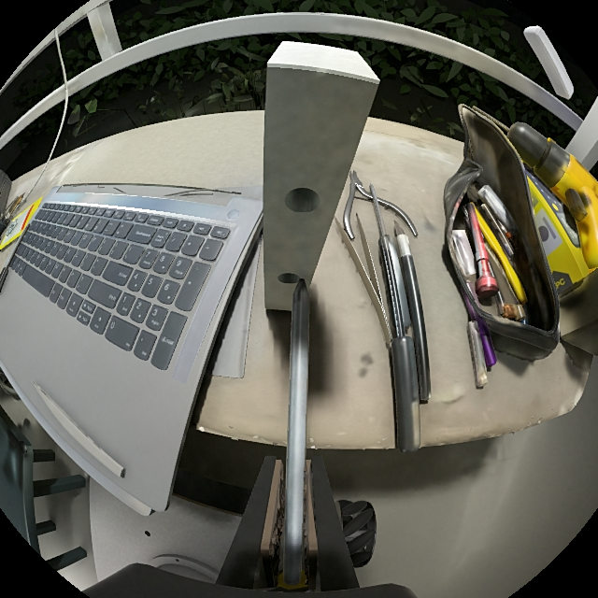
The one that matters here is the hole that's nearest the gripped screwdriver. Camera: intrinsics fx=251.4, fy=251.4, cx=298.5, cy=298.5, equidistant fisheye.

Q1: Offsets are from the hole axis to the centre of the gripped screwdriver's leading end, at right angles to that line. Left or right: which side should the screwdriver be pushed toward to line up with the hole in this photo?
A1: left
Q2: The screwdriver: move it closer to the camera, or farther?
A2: Farther
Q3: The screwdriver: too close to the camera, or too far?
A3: Too close
